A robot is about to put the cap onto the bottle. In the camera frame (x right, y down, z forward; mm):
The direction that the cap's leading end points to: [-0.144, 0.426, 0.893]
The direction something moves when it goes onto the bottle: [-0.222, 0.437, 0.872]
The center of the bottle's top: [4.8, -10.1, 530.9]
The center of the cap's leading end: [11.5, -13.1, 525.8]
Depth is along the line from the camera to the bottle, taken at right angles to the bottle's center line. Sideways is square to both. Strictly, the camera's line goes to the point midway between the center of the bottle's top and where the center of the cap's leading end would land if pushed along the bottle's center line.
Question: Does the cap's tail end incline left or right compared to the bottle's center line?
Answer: Left

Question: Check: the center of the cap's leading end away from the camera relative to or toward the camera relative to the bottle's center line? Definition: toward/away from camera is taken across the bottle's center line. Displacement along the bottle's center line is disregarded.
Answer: Away

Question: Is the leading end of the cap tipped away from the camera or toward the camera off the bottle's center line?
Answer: Away

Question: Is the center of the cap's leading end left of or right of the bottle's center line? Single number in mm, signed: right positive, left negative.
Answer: 5
